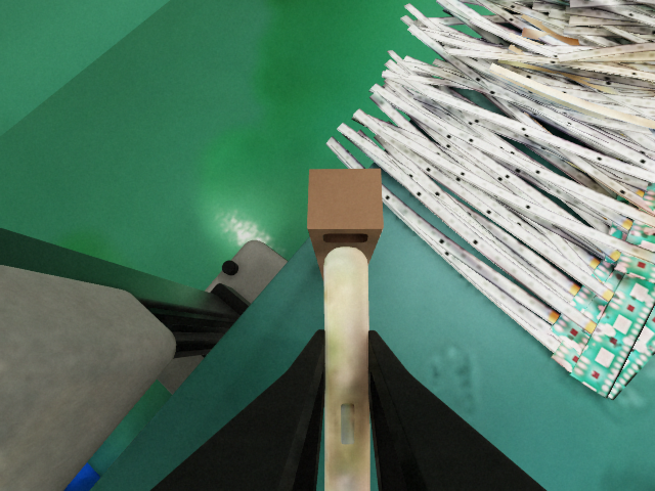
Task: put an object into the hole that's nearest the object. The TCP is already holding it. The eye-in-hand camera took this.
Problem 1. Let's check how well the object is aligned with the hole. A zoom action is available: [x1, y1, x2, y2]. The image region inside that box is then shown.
[140, 180, 440, 480]
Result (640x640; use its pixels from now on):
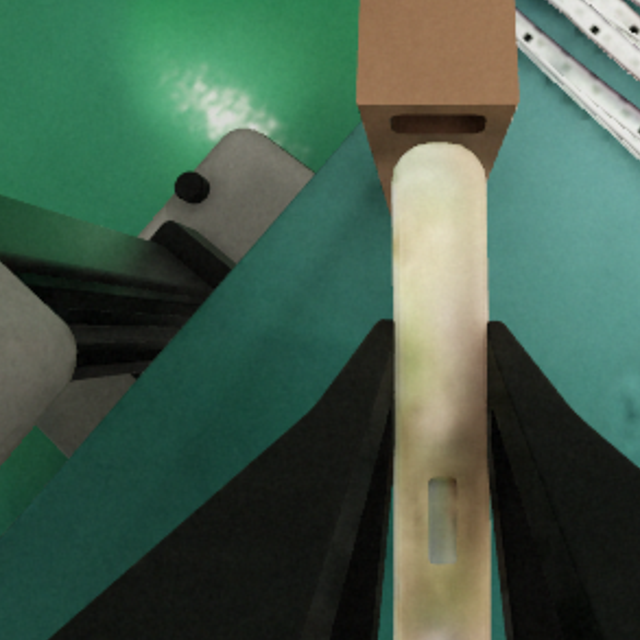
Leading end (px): (438,143)
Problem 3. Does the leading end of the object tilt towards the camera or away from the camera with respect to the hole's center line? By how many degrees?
14.7° towards
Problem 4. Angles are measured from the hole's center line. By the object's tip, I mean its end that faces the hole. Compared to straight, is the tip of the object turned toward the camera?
Yes
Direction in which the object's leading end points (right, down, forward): [0.00, -1.00, 0.05]
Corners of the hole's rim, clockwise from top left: (388,114), (488,114), (482,134), (391,134)
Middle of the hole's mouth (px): (437,124)
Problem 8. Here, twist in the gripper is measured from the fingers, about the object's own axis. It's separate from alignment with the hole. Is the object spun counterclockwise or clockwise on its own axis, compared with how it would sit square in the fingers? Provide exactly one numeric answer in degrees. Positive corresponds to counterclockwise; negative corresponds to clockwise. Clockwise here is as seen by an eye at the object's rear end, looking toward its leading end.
-2.3
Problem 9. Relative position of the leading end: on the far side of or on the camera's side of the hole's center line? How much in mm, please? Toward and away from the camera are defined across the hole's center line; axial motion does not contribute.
8.3 mm to the camera's side
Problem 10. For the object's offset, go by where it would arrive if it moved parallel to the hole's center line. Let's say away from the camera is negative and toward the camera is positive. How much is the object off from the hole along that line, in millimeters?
+8.3 mm
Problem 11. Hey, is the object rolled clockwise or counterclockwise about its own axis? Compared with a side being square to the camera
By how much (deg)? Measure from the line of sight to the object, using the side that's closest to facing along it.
2.8° clockwise
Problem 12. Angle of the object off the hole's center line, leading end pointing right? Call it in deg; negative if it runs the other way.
0.0
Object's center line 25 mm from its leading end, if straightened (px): (439,283)
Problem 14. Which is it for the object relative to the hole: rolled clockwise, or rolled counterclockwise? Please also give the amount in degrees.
1.6° clockwise
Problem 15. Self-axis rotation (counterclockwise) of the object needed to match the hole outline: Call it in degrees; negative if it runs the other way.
1.6
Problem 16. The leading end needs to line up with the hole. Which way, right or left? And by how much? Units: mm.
0.1 mm left
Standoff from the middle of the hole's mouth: 6.4 mm
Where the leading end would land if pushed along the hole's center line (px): (438,110)
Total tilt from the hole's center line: 14.7°
